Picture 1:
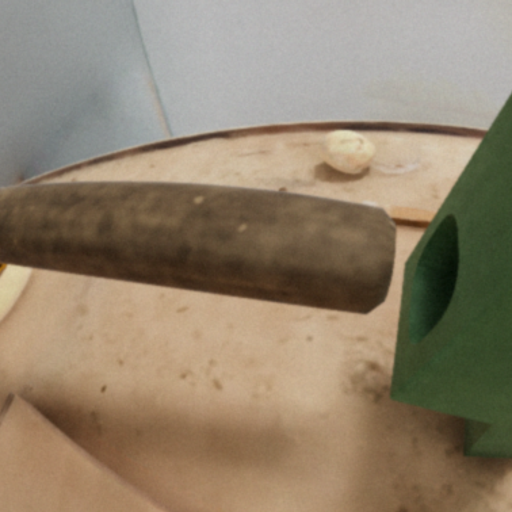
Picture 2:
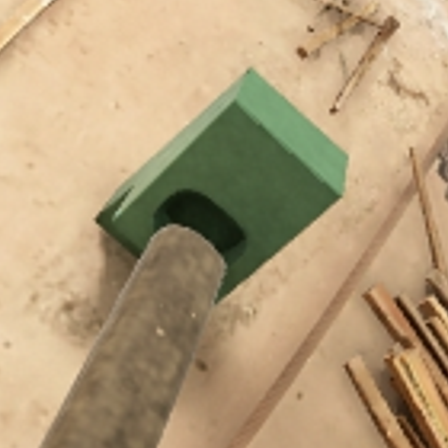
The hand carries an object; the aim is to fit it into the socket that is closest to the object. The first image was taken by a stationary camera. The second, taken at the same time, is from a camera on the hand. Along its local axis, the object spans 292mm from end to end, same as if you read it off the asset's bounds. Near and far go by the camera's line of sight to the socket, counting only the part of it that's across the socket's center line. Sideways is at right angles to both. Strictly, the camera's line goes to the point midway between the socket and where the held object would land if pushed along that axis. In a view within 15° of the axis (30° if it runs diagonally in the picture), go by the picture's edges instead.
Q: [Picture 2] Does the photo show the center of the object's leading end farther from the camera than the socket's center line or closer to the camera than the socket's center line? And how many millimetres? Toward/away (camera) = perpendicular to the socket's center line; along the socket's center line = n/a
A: 0.3 mm farther
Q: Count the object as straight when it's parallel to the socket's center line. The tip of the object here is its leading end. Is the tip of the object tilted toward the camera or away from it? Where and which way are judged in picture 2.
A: toward
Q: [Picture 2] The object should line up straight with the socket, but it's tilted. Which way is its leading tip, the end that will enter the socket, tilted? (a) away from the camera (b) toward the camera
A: b
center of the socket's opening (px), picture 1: (431, 276)
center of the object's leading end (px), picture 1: (389, 262)
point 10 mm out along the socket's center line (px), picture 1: (390, 261)
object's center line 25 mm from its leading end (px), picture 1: (277, 244)
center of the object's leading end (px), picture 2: (190, 249)
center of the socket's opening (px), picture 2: (199, 232)
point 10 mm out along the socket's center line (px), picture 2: (191, 248)
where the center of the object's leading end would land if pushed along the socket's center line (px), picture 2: (197, 233)
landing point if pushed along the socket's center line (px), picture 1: (431, 277)
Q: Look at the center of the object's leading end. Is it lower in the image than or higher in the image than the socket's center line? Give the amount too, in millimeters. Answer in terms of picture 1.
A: 0.2 mm lower
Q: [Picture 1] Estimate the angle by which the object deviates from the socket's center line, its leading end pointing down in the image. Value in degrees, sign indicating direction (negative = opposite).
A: -10
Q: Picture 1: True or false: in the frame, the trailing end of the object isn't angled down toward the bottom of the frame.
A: False
